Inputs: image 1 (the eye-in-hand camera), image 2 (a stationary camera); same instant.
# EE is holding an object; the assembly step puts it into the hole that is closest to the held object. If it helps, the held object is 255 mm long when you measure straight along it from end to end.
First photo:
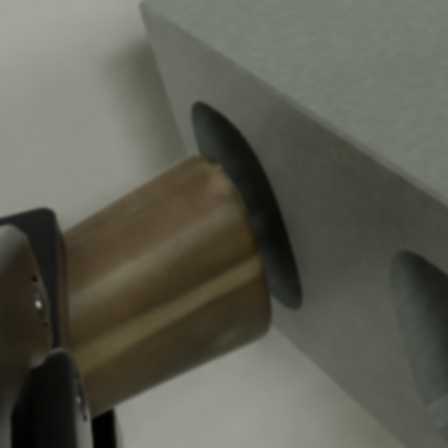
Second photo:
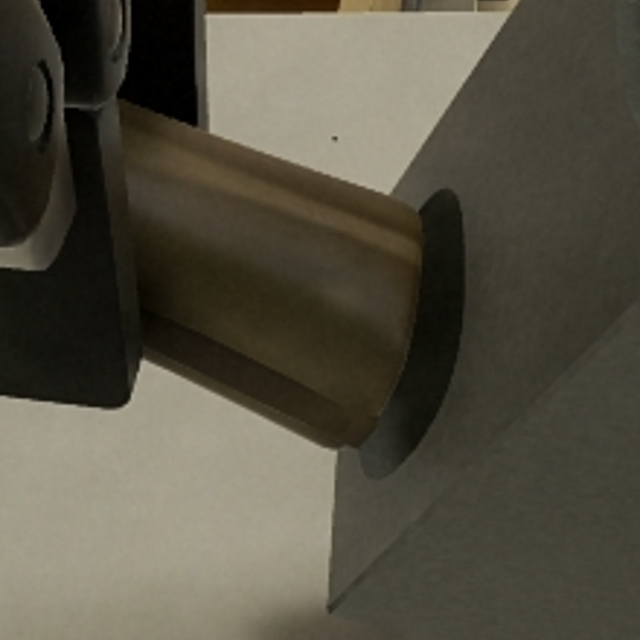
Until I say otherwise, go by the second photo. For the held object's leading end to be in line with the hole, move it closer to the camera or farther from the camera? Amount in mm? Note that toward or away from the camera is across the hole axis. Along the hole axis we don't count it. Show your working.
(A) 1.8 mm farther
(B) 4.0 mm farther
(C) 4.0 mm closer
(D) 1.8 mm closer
The second photo: leading end at (383, 330), hole at (407, 331)
The first photo: leading end at (236, 243), hole at (246, 208)
Let g be the gap along the axis, d the offset away from the second photo's camera, and s the offset downward in the second photo
s ≈ 0.8 mm
In the second photo it looks 2.7 mm out along the axis: 0.94 g + 0.34 d = 2.7
In the first photo it looks 4.1 mm across the axis (down is positive): -0.99 d + 0.15 s = 4.1
Solving: g = 4.3 mm, d = -4.0 mm
Answer: B
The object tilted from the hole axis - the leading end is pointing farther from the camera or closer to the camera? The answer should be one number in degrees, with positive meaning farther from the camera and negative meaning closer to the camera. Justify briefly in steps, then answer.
If it were straight, the object would be seen about 71° from end-on
It's seen about 74° from end-on
Its rear end leans 74 - 71 = 3° farther from the camera, so its leading end points closer to the camera
Answer: -3
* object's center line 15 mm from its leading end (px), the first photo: (153, 286)
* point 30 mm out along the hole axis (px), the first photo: (80, 303)
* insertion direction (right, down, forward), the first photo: [0.80, -0.43, 0.42]
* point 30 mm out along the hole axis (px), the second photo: (173, 251)
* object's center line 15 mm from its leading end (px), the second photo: (266, 281)
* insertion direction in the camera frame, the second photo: [0.93, 0.29, 0.21]
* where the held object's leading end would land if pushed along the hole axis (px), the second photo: (416, 341)
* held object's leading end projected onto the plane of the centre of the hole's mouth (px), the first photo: (258, 230)
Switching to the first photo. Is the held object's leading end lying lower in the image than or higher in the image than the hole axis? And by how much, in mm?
4.1 mm lower
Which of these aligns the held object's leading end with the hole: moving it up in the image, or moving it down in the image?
up
